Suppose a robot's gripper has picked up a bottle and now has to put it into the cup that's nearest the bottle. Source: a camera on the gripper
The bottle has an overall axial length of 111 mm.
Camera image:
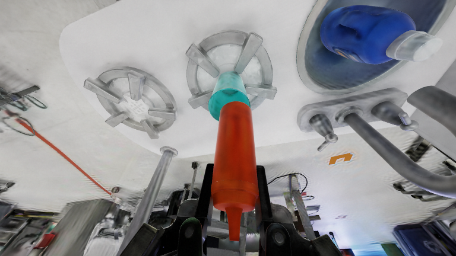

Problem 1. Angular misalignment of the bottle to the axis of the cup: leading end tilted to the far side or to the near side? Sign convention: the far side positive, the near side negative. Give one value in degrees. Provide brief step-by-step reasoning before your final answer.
Leading end at (235, 113)
50 mm back along its center line: (235, 150)
If it were straight, that would be at (236, 148)
The difference has a component of 2.3 px to the far side
At about 0.73 px/mm, that's 2.3 / 0.73 = 3.2 mm
Its rear end leans asin(3.2 / 50) = 4° that way, so its leading end points to the near side
So: -4

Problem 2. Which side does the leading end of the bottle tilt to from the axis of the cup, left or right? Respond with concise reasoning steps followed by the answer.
Leading end at (235, 113)
50 mm back along its center line: (235, 150)
If it were straight, that would be at (236, 148)
The difference has a component of 1.6 px left
At about 1.16 px/mm, that's 1.6 / 1.16 = 1.4 mm
Its rear end leans asin(1.4 / 50) = 2° that way, so its leading end points right
So: Right

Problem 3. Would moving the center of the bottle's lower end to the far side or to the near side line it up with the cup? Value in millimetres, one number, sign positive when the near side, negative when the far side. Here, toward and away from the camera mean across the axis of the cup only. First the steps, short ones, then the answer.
Leading end at (235, 113), cup at (229, 108)
Gap along the axis ≈ 6.9 mm
Pushed straight in, it lands at (235, 110)
Its miss has a component of 2.1 px to the far side
Scale that way ≈ 0.71 px/mm
Offset = 2.1 / 0.71 = 3.0 mm
So: 3.0
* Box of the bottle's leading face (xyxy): [220, 100, 251, 125]
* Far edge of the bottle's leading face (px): (235, 125)
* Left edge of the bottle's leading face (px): (220, 113)
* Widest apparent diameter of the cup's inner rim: 40 px
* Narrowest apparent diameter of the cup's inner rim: 33 px
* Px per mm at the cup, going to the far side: 0.7
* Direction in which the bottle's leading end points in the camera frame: [0.05, -0.72, 0.69]
